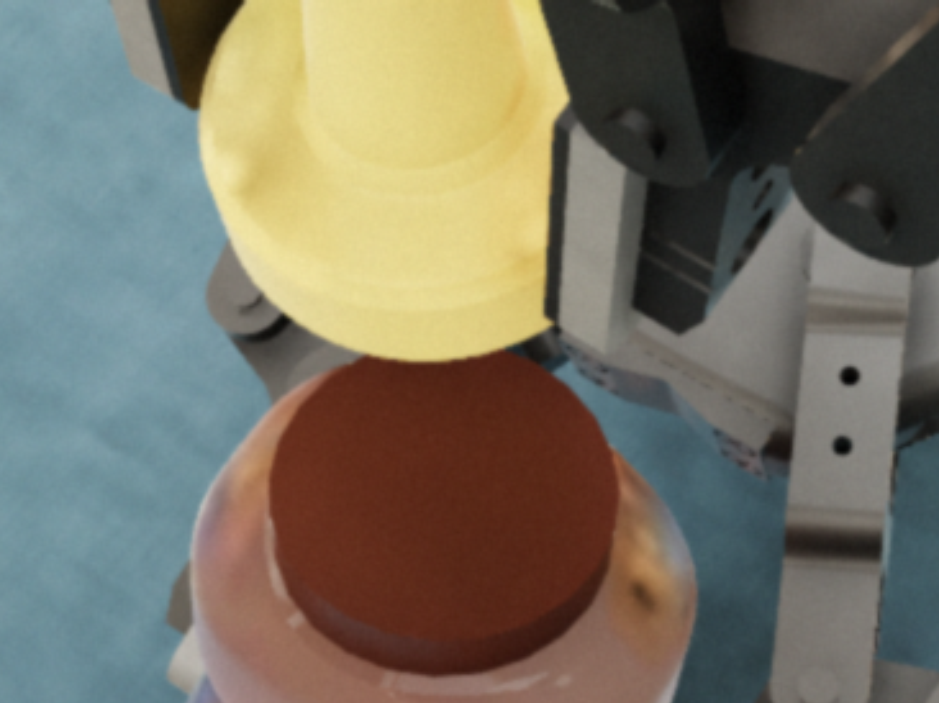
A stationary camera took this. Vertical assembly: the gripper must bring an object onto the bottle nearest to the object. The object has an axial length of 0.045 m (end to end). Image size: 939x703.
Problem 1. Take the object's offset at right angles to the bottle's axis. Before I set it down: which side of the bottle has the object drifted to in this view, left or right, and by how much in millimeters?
Left, 2.6 millimeters
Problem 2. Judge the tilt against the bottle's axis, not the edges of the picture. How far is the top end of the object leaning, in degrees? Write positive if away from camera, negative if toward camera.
-9°
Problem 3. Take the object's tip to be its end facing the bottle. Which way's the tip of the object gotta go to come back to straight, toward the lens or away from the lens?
Toward
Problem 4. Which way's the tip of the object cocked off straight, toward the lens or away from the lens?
Away
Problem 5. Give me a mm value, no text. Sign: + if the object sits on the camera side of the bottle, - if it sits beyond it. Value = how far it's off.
-18.9
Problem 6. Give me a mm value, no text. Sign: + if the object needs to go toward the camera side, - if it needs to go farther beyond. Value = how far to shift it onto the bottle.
18.9
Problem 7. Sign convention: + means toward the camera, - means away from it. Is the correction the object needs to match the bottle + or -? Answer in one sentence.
The correction is +.
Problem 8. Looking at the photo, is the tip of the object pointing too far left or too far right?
It's pointing too far right.
